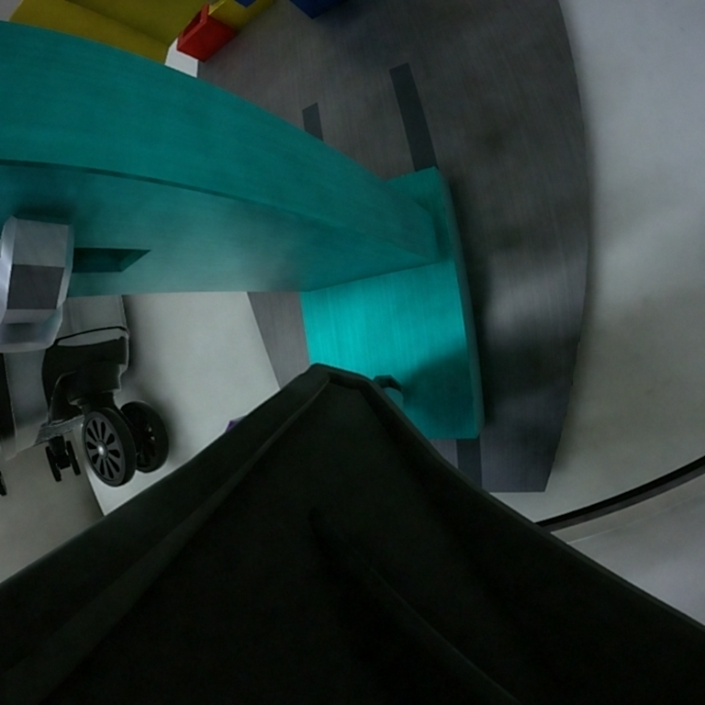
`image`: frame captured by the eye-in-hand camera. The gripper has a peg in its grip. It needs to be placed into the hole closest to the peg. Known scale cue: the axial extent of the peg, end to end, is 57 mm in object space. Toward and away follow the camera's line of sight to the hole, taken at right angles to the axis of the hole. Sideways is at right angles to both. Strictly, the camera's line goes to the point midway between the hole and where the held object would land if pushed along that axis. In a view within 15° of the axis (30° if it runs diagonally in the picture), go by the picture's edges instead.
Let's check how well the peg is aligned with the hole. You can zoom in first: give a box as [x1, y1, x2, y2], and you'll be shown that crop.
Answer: [350, 340, 450, 440]
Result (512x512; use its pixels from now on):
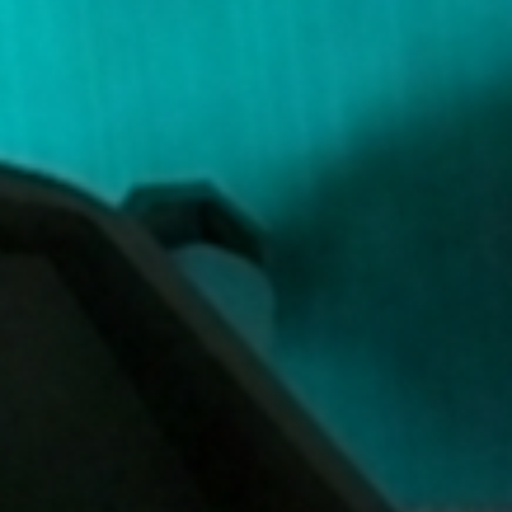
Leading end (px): [233, 300]
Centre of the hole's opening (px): [182, 281]
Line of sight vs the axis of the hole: 29 degrees
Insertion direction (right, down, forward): [0.50, -0.13, 0.86]
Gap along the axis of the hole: 1 mm
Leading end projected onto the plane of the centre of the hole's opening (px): [238, 297]
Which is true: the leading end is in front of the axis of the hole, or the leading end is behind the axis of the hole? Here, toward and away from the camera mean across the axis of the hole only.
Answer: In front
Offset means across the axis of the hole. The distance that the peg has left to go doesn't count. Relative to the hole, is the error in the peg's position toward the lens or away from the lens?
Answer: Toward the lens
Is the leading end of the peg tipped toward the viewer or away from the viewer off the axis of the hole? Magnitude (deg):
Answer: Away, 1 degree
